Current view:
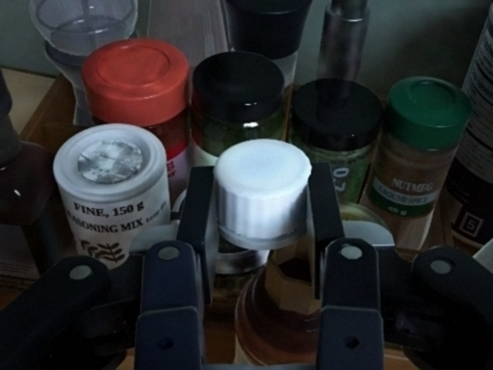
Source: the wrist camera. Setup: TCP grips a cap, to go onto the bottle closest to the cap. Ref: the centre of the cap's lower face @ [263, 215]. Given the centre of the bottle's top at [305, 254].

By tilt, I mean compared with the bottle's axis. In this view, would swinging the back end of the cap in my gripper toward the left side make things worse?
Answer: Yes
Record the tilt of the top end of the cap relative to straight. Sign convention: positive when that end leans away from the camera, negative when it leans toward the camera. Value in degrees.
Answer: 7°
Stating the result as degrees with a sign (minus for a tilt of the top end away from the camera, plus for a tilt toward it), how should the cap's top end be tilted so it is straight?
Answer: +7°
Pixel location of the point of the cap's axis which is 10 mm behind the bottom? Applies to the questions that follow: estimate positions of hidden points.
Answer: [262, 190]
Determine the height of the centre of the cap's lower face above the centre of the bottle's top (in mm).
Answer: 16 mm
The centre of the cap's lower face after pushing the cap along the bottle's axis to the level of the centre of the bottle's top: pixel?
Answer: [260, 249]
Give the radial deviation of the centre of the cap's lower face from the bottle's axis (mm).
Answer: 14 mm
